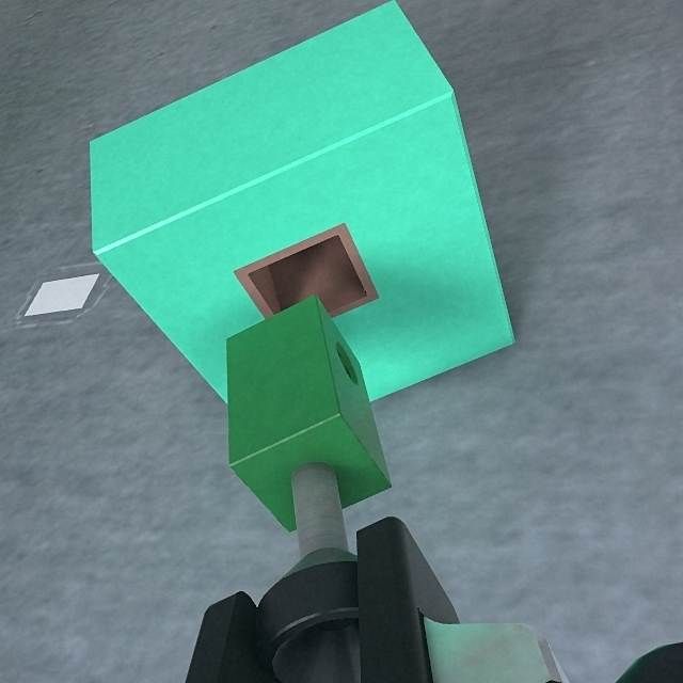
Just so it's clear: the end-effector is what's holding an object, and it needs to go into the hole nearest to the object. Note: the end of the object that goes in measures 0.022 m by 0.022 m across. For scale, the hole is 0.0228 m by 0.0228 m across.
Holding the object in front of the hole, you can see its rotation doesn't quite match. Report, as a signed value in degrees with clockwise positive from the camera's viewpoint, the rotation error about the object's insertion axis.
-5 degrees
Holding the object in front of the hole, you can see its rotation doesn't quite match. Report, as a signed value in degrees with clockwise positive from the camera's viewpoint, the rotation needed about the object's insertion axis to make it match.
+5 degrees
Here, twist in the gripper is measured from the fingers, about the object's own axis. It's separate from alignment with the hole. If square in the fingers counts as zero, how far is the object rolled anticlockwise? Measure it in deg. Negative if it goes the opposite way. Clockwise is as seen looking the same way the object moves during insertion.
-1
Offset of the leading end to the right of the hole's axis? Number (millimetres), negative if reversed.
-8
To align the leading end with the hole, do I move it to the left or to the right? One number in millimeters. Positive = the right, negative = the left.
8
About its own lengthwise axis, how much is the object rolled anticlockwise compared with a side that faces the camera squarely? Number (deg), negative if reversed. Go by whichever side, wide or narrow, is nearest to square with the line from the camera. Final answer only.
22
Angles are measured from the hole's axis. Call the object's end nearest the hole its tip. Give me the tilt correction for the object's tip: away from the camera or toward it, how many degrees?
Toward the camera, 13°
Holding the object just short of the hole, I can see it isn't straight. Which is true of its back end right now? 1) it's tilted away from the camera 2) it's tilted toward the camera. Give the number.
2
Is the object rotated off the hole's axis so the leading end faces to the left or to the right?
Right
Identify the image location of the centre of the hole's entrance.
x=310, y=285
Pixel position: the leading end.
x=294, y=351
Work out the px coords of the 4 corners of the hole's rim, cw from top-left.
x=247, y=274, x=338, y=234, x=367, y=295, x=284, y=331
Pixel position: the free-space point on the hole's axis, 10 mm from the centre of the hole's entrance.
x=319, y=315
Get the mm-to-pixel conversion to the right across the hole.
4.2
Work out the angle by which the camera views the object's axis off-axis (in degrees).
37°
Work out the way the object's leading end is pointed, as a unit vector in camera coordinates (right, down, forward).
[-0.14, -0.59, 0.80]
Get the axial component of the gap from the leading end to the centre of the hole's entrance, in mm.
19 mm
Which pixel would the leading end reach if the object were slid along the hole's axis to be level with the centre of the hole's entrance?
x=278, y=291
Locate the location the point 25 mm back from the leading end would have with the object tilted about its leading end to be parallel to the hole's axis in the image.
x=319, y=444
